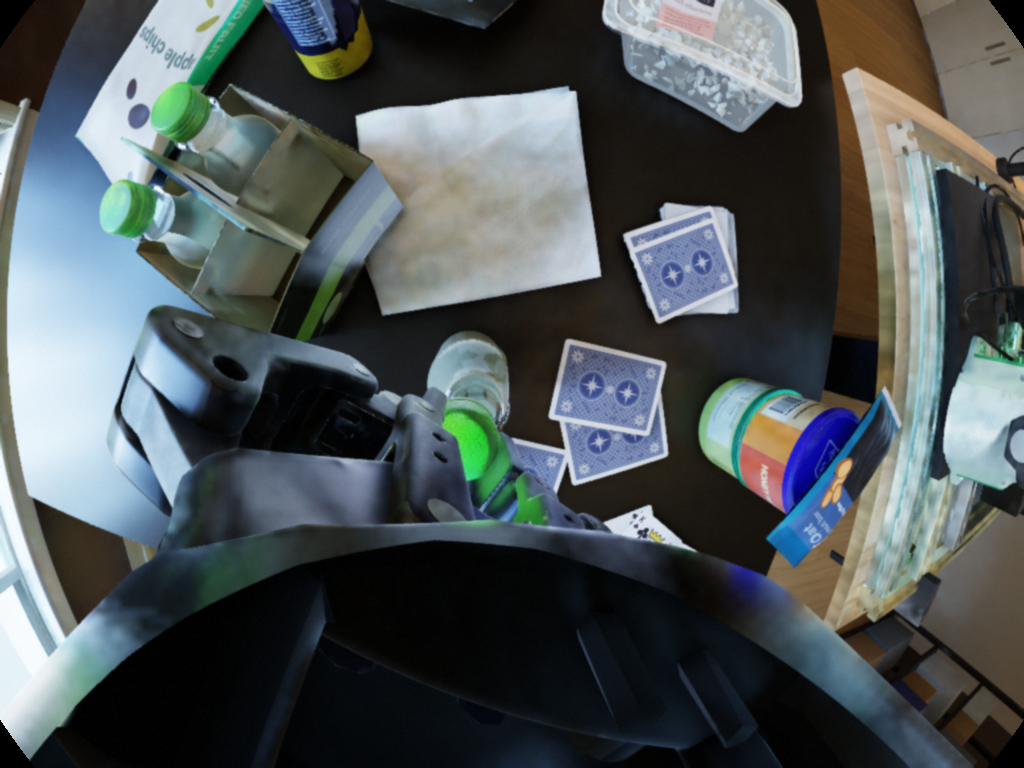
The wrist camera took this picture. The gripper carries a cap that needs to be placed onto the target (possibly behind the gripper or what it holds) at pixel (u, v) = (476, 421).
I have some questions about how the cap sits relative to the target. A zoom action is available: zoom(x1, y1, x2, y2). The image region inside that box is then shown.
zoom(380, 370, 540, 530)
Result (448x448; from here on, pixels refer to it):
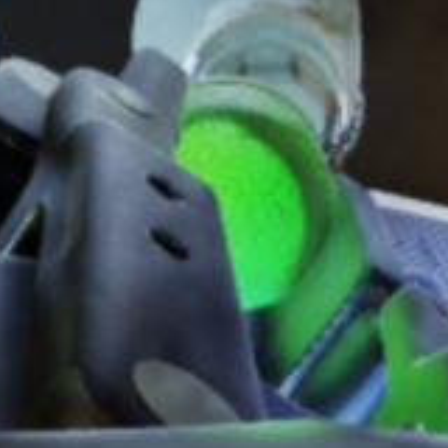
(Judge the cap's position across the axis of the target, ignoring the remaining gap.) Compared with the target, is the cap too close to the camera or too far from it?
Too far
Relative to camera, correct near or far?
Near
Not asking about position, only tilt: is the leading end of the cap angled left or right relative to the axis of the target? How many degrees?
Left, 1°
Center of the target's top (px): [271, 144]
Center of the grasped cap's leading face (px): [225, 172]
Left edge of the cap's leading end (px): [126, 178]
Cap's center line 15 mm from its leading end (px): [227, 209]
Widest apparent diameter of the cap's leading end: 199 px
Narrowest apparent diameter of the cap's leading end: 190 px
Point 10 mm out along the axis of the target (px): [274, 165]
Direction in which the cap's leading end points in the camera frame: [-0.13, -0.17, 0.98]
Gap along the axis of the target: 5.7 mm
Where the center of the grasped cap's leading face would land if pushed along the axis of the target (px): [225, 160]
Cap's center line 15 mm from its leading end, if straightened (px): [225, 210]
